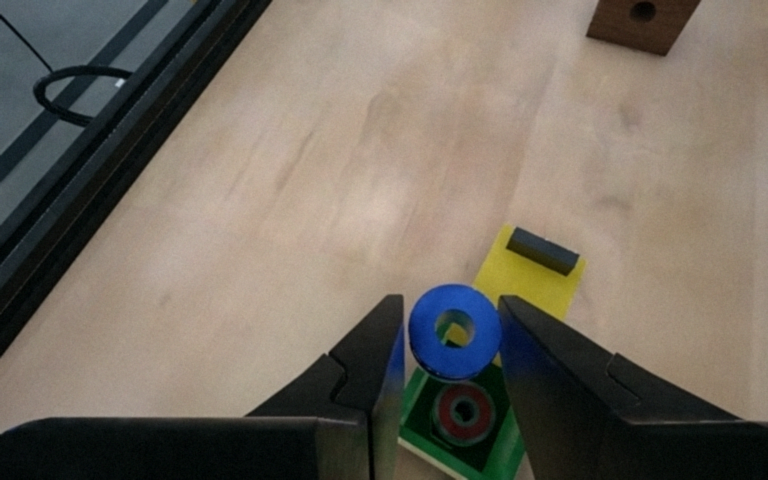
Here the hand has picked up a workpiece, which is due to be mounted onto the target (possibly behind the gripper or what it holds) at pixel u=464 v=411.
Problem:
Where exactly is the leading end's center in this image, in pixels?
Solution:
(450, 340)
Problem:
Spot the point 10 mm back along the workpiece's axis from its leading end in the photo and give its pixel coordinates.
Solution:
(453, 331)
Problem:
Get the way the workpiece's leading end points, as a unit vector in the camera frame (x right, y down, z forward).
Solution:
[0.06, 0.38, 0.92]
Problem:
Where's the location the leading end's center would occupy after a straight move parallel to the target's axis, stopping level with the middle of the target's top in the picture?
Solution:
(438, 371)
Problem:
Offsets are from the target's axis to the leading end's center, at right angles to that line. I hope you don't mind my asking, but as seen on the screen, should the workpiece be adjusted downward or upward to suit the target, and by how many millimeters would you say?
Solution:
Downward, 12 mm
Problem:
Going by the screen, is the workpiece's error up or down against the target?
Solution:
The error is up on the screen.
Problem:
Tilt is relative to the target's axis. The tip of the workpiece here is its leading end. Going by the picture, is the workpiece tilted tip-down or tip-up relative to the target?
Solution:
tip-up
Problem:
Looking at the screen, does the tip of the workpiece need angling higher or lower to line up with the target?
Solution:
Lower
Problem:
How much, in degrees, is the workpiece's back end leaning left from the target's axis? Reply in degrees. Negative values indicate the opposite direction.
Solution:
2
